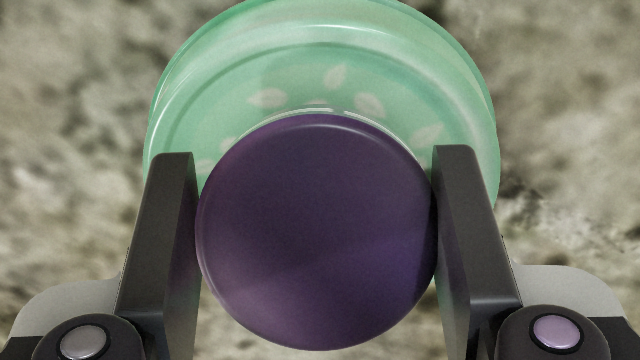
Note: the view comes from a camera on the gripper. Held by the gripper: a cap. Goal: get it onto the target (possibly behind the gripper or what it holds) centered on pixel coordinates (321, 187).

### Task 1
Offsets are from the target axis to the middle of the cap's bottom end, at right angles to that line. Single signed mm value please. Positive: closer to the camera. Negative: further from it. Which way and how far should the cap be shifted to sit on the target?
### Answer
-2.9

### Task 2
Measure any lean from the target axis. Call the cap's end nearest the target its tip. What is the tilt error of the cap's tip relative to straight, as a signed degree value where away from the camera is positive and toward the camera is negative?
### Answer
+22.2°

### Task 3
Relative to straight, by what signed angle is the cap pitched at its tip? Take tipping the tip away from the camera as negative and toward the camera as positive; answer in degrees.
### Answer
-22.2°
